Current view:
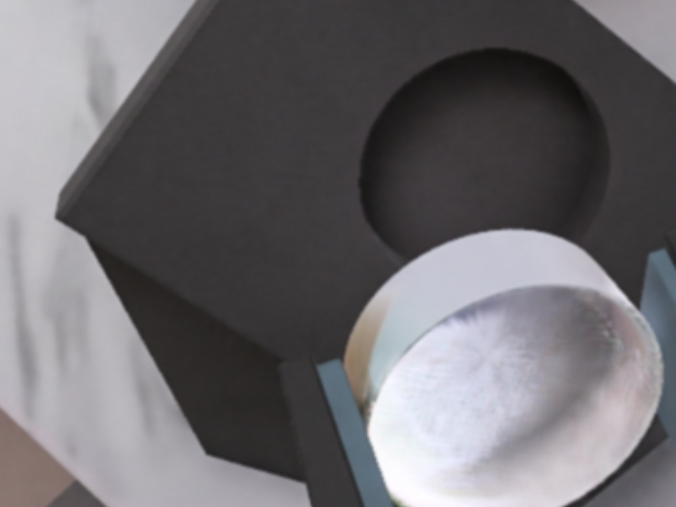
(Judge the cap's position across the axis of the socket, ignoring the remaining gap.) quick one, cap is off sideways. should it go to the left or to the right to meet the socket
to the right
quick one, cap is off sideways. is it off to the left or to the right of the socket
to the left
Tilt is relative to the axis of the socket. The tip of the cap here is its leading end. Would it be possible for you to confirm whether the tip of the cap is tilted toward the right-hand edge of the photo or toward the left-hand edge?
It is tilted toward the left-hand edge.
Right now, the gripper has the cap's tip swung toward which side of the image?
Left
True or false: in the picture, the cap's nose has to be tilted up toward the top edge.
False
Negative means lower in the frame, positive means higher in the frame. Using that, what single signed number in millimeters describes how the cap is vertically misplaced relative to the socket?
-11.3 mm
